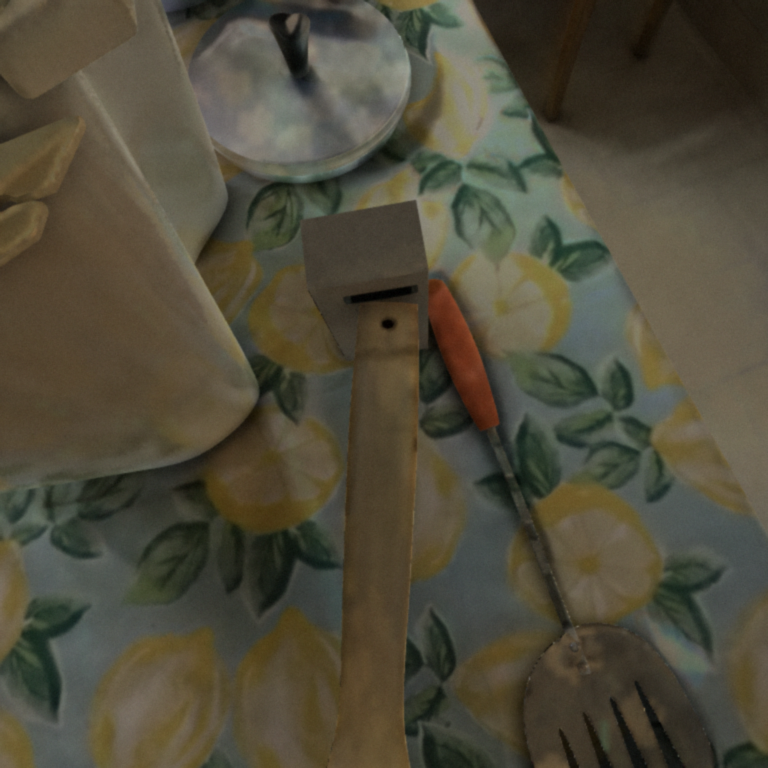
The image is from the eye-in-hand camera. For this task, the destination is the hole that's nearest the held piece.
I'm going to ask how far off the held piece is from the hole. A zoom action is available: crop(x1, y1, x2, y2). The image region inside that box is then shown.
crop(220, 240, 500, 520)
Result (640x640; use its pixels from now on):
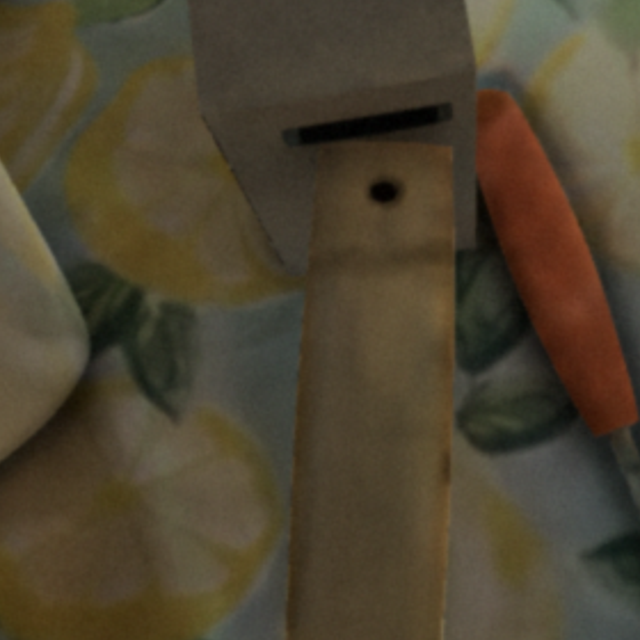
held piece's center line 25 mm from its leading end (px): (380, 253)
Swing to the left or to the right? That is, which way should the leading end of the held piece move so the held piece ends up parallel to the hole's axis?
left
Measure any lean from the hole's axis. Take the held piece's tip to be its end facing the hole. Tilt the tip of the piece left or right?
Left
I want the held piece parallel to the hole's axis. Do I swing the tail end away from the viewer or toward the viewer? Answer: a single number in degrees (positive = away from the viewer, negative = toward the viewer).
+16.3
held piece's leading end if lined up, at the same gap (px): (369, 139)
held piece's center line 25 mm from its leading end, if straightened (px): (402, 268)
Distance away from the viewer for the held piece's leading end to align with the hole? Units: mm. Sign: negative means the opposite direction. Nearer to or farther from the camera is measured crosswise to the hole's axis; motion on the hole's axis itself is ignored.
-5.5
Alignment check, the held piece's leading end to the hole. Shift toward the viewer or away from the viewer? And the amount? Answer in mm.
5.5 mm toward
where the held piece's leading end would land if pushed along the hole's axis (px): (382, 136)
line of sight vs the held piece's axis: 50.3 degrees
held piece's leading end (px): (384, 149)
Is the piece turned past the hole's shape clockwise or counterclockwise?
clockwise
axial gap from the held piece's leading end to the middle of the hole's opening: 2.8 mm
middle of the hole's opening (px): (367, 126)
